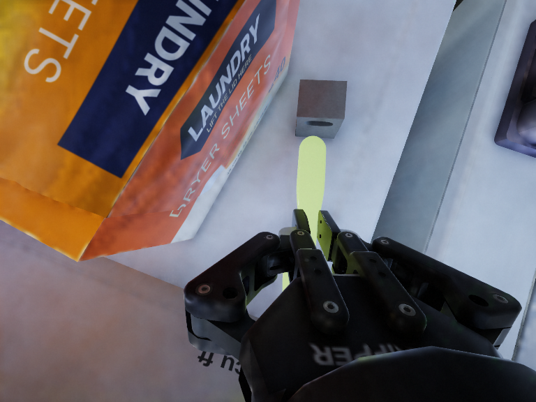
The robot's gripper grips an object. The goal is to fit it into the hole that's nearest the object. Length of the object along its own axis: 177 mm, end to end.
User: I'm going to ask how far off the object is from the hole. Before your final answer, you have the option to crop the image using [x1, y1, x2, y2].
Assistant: [250, 100, 370, 220]
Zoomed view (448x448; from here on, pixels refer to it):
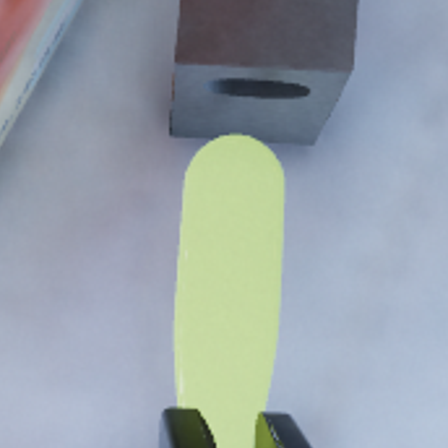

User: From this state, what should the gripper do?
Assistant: Shift the object 3.2 mm to the right and 1.7 mm toward the viewer. Then push it straight in.

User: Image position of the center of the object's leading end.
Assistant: (237, 135)

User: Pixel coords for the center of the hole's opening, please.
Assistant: (256, 88)

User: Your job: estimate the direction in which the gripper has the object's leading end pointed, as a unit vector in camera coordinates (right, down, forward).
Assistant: [0.10, -0.99, 0.10]

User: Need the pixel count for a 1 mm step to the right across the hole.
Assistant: 4.7

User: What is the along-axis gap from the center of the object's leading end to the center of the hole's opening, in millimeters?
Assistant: 10.0 mm

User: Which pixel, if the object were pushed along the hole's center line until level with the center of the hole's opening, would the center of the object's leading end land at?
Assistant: (241, 92)

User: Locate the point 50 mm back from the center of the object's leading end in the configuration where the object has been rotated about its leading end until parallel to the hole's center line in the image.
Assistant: (218, 360)

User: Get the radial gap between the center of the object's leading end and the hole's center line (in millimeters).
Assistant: 3.6 mm
